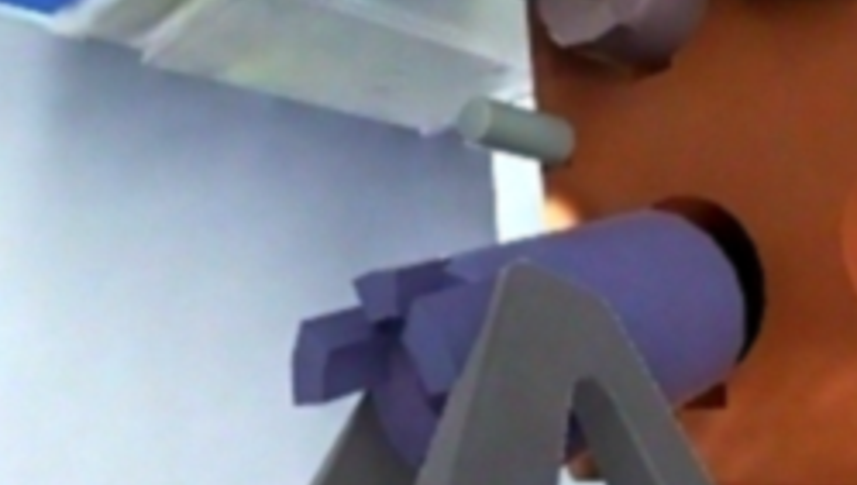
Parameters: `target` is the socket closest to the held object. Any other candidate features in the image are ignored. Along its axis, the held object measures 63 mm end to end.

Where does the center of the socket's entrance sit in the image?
(687, 298)

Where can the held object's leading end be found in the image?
(660, 298)

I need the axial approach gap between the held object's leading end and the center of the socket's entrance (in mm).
7.0 mm

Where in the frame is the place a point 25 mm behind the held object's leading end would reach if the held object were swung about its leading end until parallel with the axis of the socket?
(552, 283)

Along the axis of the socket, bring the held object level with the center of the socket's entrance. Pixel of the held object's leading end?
(687, 301)

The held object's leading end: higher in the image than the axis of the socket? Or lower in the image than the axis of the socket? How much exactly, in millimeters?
lower, 0.6 mm

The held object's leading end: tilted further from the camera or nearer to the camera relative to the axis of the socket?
further

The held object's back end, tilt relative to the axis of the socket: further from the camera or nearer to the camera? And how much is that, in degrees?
nearer, 6.7°

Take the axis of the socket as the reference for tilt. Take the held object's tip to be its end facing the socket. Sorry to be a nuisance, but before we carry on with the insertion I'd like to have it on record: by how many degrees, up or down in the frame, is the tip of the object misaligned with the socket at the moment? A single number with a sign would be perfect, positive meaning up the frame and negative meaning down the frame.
+14.3°
